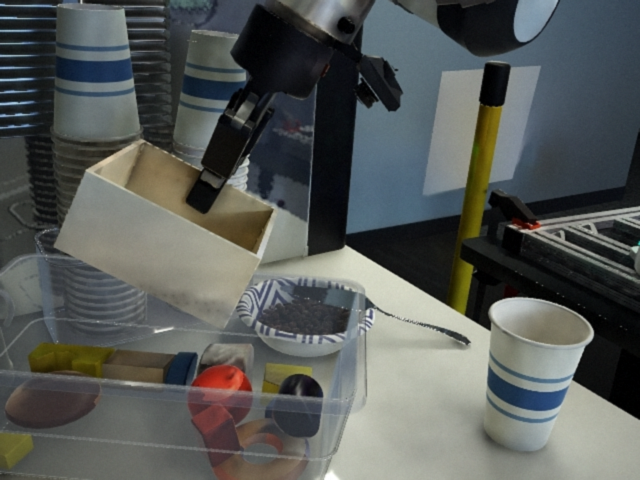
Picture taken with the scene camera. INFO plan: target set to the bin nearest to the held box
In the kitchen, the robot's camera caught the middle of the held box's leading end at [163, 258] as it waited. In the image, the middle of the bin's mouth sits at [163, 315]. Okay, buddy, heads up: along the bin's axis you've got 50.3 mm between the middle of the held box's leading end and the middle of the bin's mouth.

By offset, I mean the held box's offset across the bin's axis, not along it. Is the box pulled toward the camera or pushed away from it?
pushed
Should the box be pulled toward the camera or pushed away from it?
pulled
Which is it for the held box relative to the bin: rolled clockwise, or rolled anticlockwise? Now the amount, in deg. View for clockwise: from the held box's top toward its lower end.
0°
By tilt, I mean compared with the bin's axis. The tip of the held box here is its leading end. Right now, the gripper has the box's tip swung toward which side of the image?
Left
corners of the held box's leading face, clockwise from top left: [52, 246], [114, 199], [248, 267], [223, 330]
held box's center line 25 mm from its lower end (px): [175, 231]
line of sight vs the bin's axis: 61°
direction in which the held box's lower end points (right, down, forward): [-0.47, 0.84, 0.28]
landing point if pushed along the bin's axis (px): [164, 314]
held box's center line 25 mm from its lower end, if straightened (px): [162, 229]
